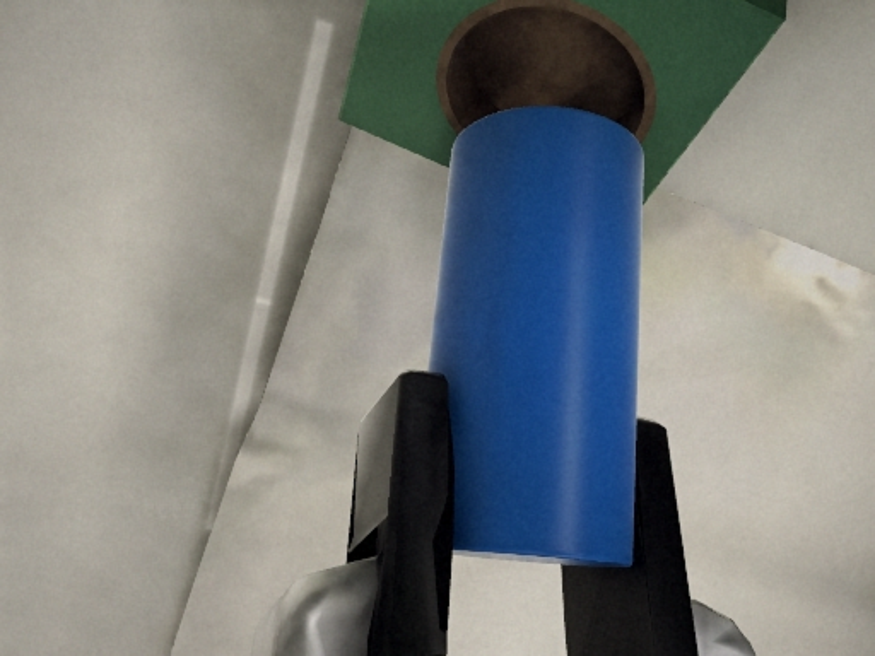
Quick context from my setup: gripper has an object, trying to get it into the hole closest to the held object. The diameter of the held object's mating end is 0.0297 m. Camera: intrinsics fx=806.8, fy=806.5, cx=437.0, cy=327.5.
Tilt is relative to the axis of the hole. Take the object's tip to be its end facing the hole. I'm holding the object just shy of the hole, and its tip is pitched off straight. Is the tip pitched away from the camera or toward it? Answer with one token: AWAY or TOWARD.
TOWARD
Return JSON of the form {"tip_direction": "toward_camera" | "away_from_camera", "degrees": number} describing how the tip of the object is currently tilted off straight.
{"tip_direction": "toward_camera", "degrees": 17}
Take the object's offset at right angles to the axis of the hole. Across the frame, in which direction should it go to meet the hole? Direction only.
left
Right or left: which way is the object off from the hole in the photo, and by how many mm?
Right, 3.7 mm
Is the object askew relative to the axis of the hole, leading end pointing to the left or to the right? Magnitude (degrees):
Left, 13°
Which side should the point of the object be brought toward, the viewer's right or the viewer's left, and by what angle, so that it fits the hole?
The viewer's right, 13°
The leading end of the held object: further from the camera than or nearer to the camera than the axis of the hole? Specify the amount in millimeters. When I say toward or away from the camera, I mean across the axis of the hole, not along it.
Nearer, 0.6 mm
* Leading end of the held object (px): [546, 158]
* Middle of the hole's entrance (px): [542, 97]
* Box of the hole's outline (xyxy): [446, 6, 644, 174]
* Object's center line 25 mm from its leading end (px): [536, 308]
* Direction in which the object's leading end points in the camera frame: [0.10, -0.95, 0.30]
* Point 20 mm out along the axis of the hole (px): [514, 177]
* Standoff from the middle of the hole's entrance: 14.4 mm
